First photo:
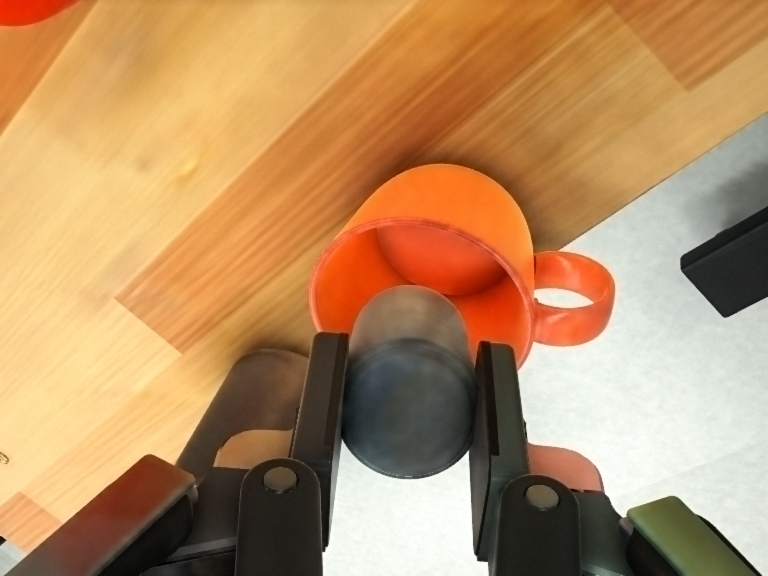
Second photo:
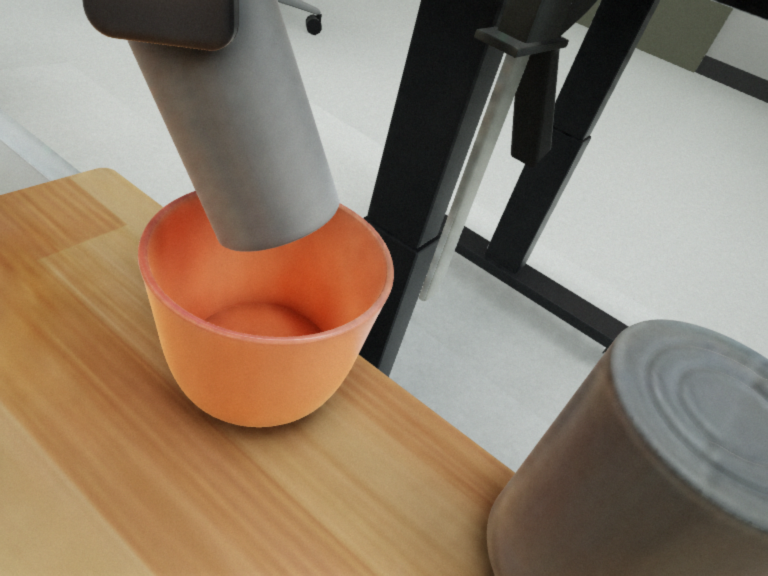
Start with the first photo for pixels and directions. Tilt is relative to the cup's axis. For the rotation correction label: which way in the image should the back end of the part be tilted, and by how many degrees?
Left, 4.7°
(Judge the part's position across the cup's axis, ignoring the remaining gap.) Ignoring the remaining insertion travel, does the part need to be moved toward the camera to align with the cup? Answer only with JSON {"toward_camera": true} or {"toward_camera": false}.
{"toward_camera": true}
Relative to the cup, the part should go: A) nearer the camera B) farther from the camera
A
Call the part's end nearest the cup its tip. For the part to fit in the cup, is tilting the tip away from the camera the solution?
No
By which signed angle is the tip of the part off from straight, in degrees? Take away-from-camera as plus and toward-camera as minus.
+27.4°
